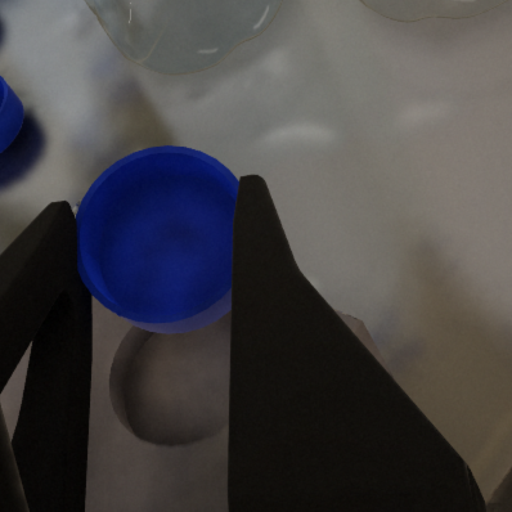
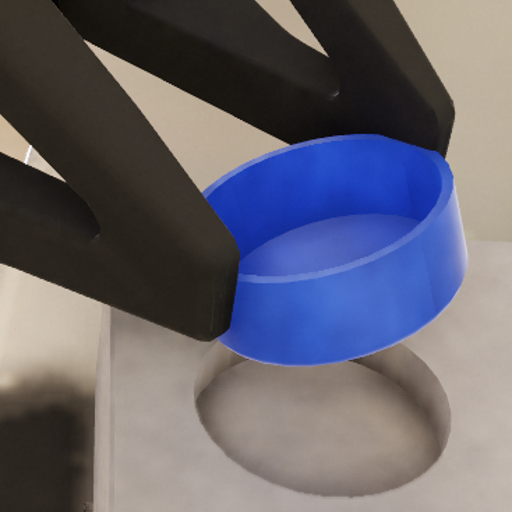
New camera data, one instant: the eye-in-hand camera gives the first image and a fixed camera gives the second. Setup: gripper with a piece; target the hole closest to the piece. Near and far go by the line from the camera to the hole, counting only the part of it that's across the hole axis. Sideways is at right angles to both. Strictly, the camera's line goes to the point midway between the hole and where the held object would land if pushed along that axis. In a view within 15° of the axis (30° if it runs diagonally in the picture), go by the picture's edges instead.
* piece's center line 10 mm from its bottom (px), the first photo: (162, 233)
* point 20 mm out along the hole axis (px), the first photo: (137, 314)
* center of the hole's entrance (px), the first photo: (184, 365)
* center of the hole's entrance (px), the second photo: (323, 399)
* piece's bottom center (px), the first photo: (175, 250)
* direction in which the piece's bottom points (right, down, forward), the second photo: [0.21, 0.89, 0.40]
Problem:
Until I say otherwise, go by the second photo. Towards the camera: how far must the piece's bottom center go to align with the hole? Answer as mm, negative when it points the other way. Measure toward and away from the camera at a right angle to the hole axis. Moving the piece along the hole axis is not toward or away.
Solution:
-12.0
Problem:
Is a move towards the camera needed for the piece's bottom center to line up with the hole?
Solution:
no
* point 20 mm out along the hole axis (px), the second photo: (348, 271)
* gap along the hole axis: 26.4 mm
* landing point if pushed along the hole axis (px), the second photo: (302, 466)
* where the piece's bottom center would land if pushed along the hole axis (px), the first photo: (232, 324)
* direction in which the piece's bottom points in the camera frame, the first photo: [0.22, 0.29, 0.93]
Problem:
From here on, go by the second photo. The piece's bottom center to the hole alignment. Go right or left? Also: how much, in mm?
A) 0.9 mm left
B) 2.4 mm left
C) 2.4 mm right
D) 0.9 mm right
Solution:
D
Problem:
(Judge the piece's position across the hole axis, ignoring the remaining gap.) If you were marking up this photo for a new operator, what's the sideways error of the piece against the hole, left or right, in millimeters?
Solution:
Left, 0.9 mm
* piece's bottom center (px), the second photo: (337, 289)
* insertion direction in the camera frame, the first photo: [0.42, 0.54, 0.73]
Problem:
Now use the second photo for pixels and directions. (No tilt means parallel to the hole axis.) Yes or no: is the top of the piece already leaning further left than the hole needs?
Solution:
yes
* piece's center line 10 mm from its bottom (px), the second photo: (317, 211)
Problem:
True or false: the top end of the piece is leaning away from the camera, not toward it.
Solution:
True
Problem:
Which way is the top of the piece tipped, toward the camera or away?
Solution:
away
